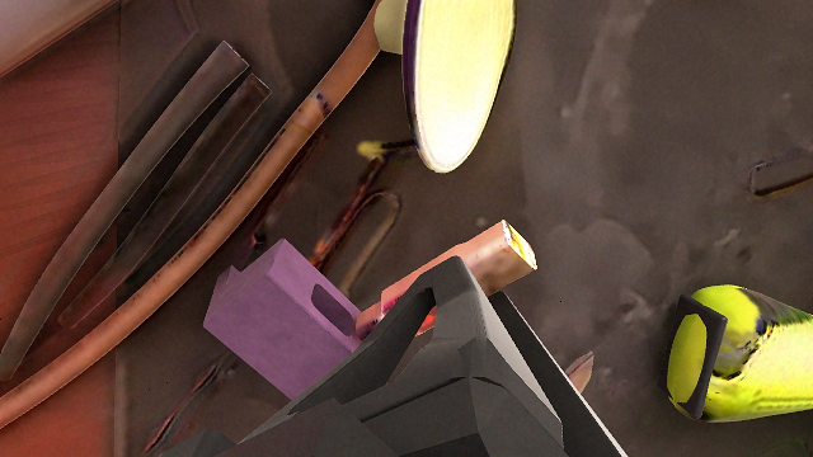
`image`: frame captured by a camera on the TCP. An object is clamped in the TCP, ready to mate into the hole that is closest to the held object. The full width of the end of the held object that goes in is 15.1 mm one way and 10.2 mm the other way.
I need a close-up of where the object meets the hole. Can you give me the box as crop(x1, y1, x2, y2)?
crop(280, 157, 580, 457)
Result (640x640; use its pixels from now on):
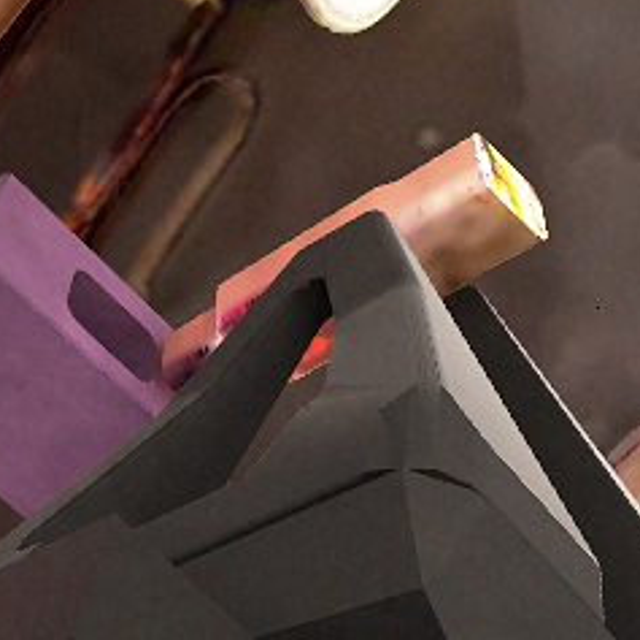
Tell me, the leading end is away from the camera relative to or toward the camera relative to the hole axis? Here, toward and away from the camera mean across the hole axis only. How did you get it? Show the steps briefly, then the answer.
Leading end at [188, 372], hole at [113, 326]
Gap along the axis ≈ 2.7 mm
Pushed straight in, it lands at [175, 382]
Its miss has a component of 17.4 px away from the camera
Scale that way ≈ 2.92 px/mm
Offset = 17.4 / 2.92 = 6.0 mm
Answer: away
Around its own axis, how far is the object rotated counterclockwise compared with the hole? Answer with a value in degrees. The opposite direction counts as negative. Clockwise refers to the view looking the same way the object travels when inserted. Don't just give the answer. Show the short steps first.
Across its leading end, its midline runs from [163, 354] to [213, 389]
Matched to the hole, that would run from [164, 349] to [212, 394]
So it's rolled about 10° counterclockwise
Answer: 10
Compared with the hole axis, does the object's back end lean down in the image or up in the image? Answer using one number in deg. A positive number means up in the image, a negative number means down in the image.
-4
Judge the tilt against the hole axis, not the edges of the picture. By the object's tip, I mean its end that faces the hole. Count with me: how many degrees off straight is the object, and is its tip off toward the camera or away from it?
11 degrees, away from the camera.
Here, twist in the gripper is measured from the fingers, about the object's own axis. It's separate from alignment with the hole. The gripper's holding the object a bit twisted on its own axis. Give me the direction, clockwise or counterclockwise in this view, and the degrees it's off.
Counterclockwise, 11°
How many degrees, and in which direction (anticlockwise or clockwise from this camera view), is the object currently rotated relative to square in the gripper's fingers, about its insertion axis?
11°, anticlockwise
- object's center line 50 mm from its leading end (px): [454, 215]
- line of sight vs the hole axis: 64°
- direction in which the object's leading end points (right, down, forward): [-0.74, 0.50, 0.45]
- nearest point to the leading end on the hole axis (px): [126, 315]
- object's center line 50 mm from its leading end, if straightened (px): [451, 179]
